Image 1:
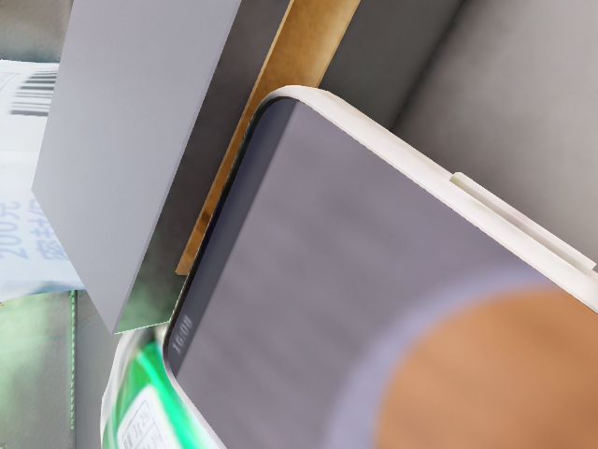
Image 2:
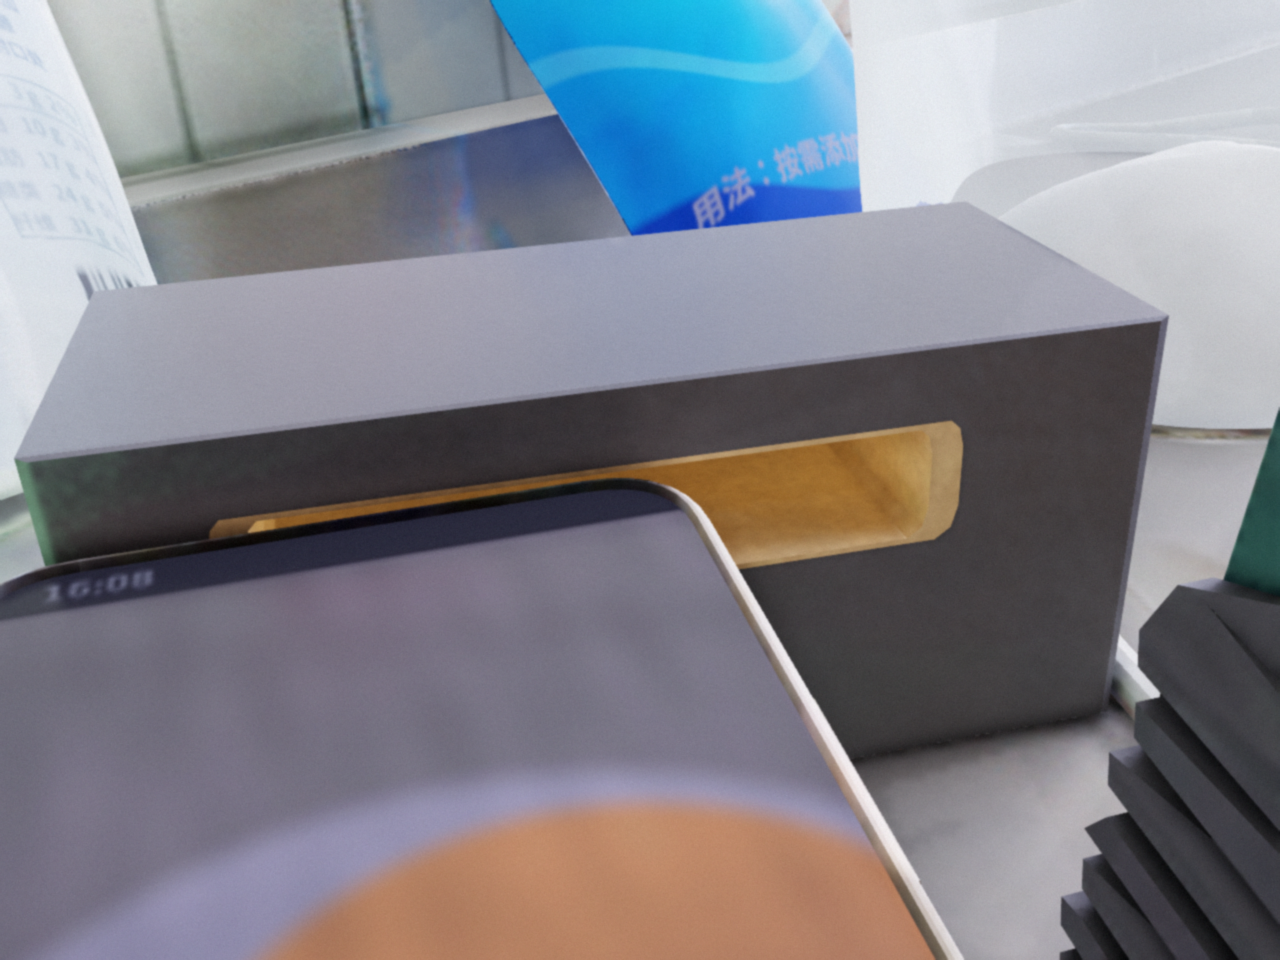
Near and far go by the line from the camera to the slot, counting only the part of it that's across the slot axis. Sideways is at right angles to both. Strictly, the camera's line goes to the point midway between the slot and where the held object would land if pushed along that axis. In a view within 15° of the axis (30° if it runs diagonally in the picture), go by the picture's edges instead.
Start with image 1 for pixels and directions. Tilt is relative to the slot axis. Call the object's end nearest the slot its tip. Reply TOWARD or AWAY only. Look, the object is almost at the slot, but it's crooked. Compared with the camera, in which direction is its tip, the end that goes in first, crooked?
TOWARD
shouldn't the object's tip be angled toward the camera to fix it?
no
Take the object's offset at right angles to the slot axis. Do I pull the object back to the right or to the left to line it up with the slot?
right
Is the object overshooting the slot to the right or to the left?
left
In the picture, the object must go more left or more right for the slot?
More right
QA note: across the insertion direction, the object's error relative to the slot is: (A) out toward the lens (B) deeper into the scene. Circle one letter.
B
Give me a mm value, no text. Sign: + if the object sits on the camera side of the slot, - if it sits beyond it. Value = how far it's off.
-13.3
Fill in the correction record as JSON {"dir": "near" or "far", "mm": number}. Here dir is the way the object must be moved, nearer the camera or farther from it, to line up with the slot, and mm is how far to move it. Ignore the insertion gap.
{"dir": "near", "mm": 13.3}
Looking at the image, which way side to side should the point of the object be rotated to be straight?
Right
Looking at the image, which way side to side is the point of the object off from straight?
Left
